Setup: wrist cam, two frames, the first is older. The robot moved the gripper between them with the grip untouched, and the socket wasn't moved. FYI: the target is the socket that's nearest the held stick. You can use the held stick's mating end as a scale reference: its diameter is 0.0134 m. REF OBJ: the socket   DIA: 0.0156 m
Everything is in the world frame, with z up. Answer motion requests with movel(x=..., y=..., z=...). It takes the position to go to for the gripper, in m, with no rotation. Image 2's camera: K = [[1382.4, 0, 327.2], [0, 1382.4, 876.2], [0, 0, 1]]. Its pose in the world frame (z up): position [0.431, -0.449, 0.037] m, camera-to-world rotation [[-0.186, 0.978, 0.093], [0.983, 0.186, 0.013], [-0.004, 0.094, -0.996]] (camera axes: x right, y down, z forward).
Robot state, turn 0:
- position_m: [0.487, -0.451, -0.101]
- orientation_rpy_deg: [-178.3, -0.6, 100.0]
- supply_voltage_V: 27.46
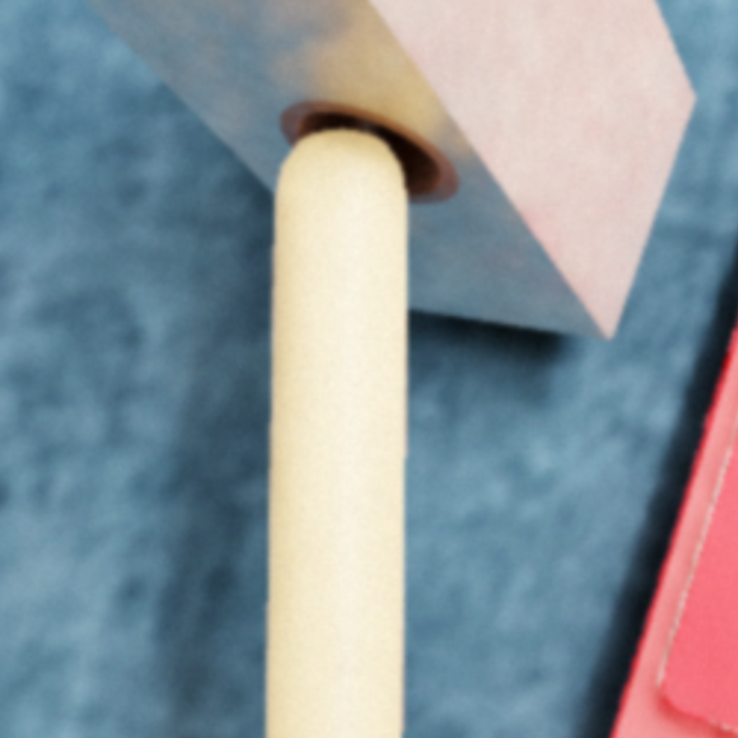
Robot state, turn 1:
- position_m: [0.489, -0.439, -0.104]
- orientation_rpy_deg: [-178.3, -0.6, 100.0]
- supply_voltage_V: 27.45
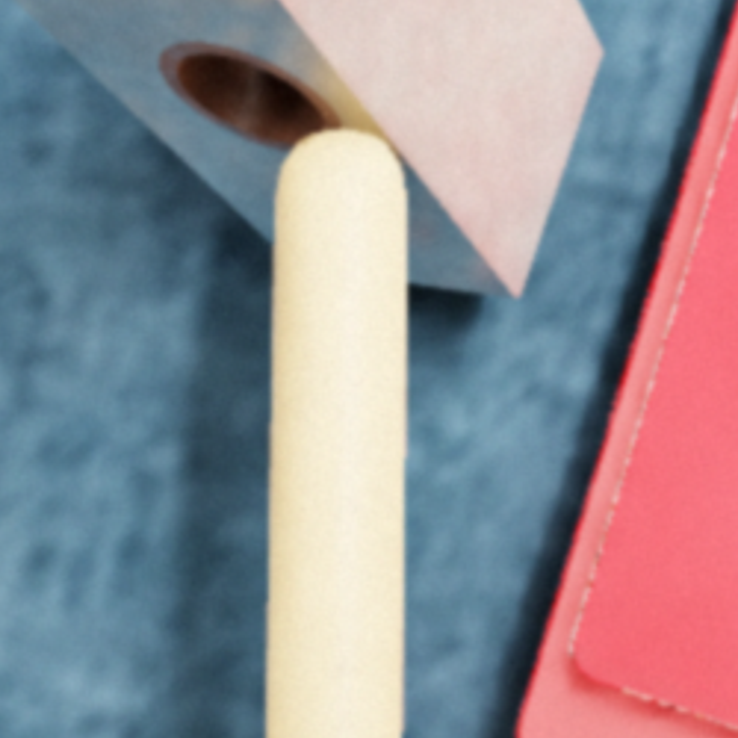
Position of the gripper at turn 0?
[0.487, -0.451, -0.101]
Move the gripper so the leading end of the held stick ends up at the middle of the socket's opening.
movel(x=0.487, y=-0.449, z=-0.105)
